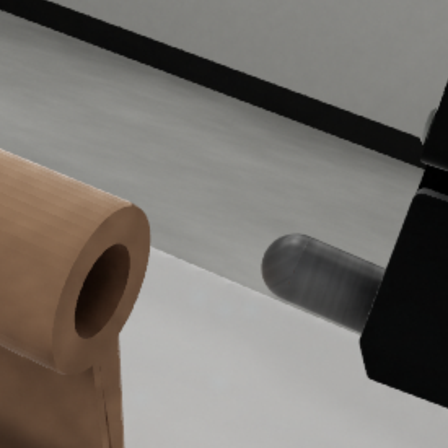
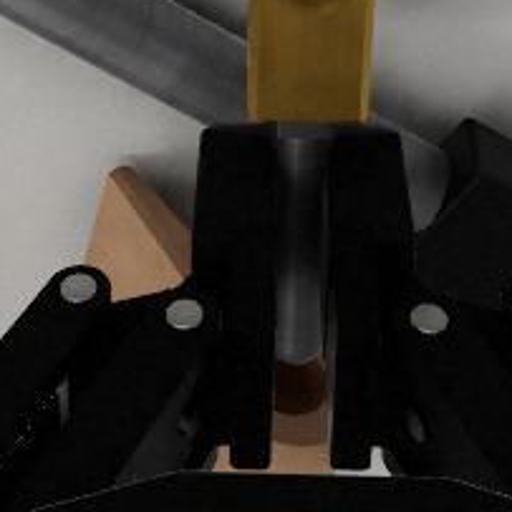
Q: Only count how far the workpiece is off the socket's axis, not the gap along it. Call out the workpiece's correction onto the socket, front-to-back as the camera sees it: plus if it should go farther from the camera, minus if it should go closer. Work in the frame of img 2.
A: +10 mm

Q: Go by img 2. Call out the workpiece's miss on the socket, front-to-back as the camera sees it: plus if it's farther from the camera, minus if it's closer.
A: -10 mm

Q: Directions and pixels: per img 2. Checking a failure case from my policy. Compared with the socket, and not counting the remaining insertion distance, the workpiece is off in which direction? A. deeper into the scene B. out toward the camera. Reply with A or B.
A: B

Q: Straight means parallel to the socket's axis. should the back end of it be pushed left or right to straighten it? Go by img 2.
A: right

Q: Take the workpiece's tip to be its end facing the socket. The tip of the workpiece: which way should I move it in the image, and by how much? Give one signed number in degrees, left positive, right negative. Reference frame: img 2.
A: 14°

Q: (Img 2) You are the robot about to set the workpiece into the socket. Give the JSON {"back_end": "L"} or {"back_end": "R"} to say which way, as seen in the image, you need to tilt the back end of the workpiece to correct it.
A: {"back_end": "R"}
